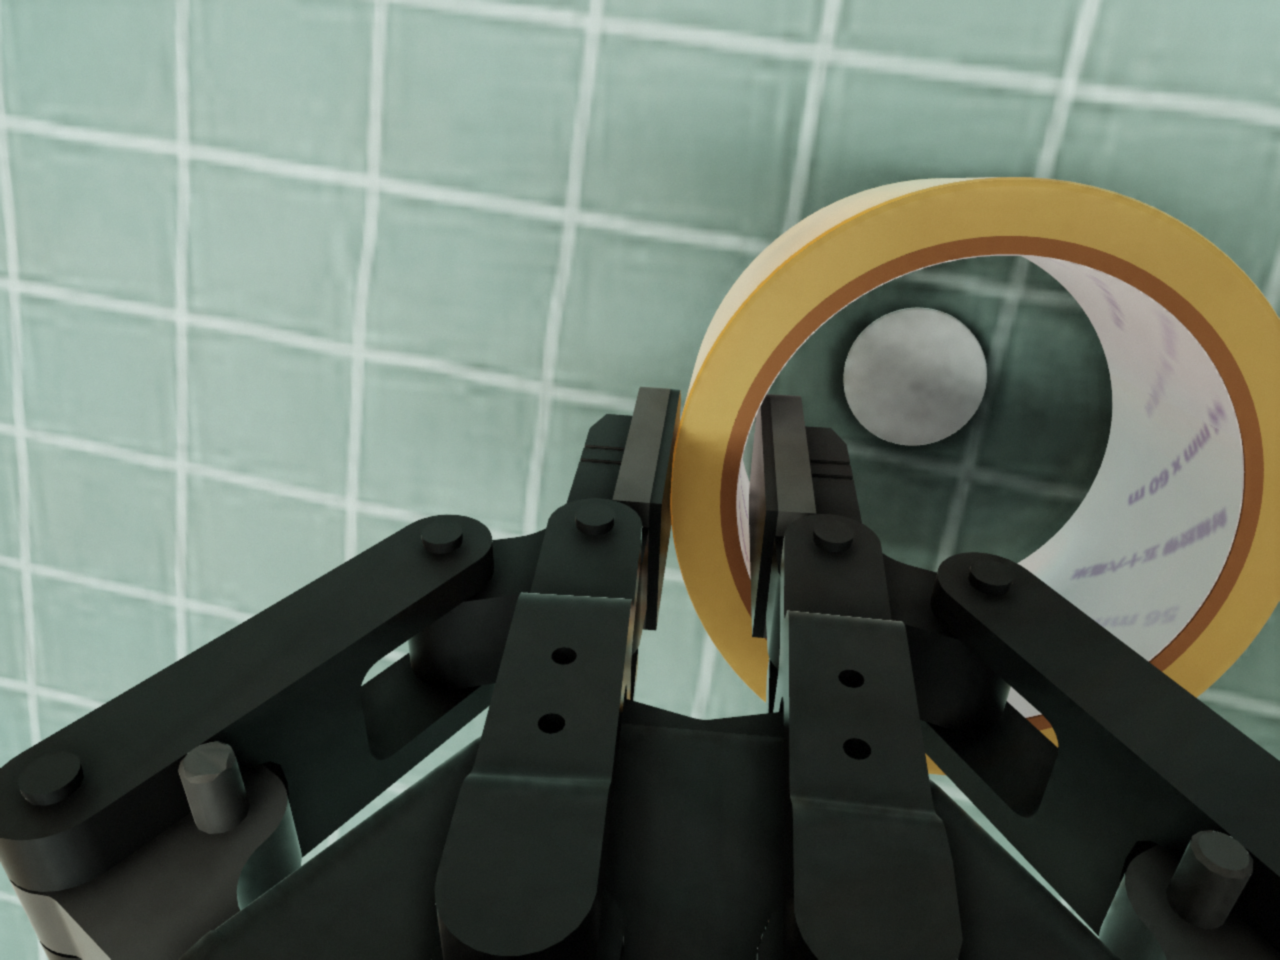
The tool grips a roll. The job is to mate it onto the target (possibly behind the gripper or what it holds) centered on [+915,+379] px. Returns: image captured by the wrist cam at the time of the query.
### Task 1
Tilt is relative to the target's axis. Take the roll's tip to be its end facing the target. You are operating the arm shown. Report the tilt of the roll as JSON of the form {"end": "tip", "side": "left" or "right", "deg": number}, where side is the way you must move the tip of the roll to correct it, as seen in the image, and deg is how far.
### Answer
{"end": "tip", "side": "right", "deg": 5.7}
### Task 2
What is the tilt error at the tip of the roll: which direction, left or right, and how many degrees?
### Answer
Left, 5.7°
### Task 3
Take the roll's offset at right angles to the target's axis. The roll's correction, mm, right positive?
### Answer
-2 mm
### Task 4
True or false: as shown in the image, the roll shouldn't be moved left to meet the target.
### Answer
False
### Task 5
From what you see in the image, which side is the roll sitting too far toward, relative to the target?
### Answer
The right
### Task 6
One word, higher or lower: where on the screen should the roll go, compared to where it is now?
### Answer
higher
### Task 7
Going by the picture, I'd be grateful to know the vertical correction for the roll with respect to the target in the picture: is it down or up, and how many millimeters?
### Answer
Up, 8 mm
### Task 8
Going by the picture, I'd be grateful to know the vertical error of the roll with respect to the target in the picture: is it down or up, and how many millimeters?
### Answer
Down, 8 mm
